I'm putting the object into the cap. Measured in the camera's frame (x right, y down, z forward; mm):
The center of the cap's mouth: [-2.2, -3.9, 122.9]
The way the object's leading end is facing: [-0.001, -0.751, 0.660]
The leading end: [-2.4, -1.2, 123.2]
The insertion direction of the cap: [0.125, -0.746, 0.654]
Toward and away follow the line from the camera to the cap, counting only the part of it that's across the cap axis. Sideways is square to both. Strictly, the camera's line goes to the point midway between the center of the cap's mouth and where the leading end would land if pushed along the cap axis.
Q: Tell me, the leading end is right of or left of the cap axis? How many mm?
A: 0 mm
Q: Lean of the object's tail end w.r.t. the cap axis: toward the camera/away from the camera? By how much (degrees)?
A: toward, 1 degree
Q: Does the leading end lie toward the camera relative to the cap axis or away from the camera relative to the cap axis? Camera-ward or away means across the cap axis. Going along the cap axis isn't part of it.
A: away
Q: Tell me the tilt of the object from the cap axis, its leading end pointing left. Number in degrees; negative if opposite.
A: 7
